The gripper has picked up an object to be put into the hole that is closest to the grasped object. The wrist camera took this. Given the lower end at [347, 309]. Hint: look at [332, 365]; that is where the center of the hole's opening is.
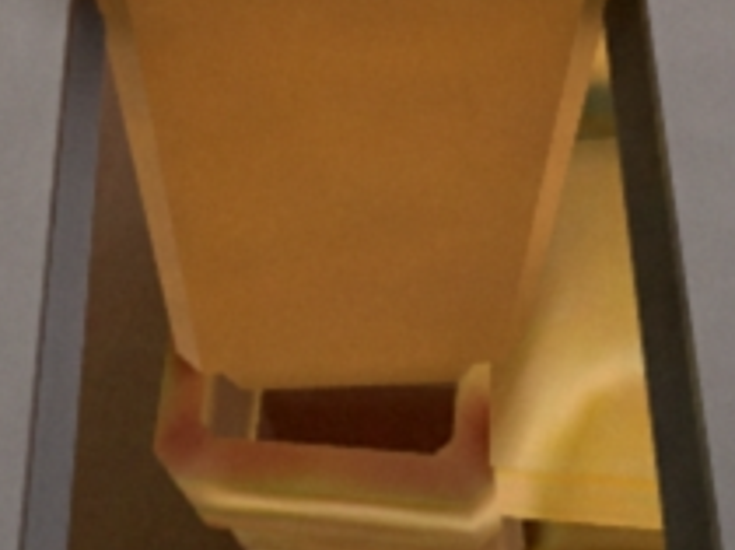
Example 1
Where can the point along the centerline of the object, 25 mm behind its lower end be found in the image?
[348, 239]

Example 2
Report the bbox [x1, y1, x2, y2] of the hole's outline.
[196, 276, 466, 458]

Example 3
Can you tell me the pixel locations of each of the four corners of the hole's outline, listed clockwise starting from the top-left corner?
[216, 276], [466, 295], [453, 458], [196, 436]

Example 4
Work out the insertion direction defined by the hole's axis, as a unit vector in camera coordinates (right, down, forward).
[0.06, 0.47, 0.88]

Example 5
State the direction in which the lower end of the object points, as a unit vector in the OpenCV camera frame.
[-0.02, 0.48, 0.88]

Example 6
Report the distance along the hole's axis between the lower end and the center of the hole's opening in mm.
Unclear from nearly end-on: probably 0 to 23 mm. A side view would settle it.

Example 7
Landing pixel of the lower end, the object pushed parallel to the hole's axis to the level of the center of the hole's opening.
[352, 324]

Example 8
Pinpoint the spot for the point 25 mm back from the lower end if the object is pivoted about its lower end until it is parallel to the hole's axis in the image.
[327, 241]

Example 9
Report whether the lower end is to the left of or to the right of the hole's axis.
right

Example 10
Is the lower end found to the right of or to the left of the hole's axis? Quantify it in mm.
2.1 mm right

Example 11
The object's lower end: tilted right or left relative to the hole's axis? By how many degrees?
4.7 degrees left

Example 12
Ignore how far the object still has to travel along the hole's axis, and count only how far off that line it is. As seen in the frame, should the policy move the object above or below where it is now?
Below

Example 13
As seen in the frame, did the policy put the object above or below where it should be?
Above

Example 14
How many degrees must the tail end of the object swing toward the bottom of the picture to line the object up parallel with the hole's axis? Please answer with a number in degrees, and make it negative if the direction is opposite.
0.3

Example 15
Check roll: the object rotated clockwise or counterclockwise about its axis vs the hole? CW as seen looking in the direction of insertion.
counterclockwise

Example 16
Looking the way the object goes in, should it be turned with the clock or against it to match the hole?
With it
